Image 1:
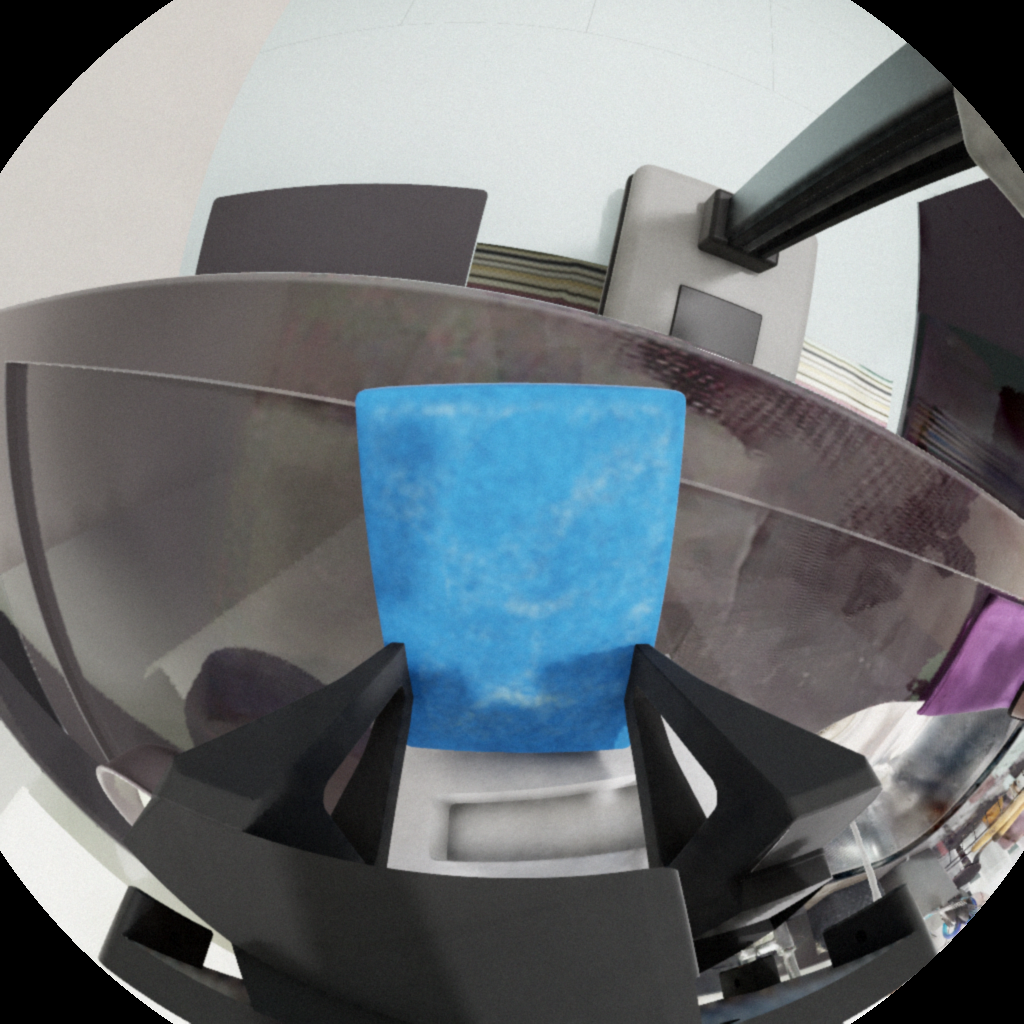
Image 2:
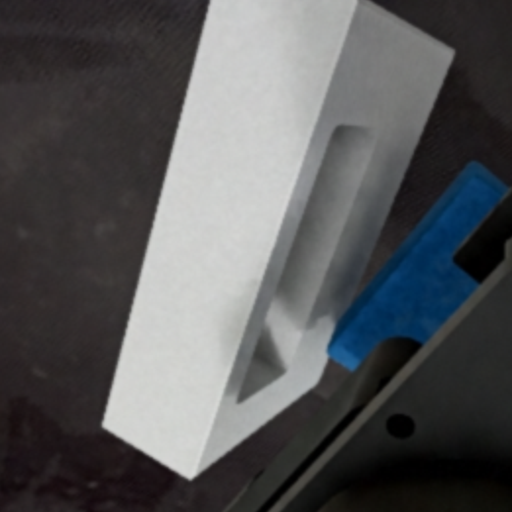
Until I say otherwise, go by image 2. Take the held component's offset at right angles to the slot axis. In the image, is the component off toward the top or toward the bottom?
Top
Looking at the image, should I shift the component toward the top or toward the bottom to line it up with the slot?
Shift it toward the bottom of the image.
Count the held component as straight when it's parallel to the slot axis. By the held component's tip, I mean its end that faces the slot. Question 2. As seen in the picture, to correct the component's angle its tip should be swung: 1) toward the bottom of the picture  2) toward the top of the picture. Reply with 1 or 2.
1
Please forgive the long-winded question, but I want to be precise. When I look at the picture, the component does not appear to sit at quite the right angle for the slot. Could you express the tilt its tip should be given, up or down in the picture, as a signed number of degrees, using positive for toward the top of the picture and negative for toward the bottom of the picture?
-7°
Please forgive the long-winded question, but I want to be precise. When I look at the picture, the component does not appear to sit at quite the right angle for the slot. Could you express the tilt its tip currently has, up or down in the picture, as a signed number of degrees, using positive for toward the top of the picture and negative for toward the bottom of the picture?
+7°
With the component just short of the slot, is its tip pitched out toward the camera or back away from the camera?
Out toward the camera
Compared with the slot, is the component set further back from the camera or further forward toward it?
Further back
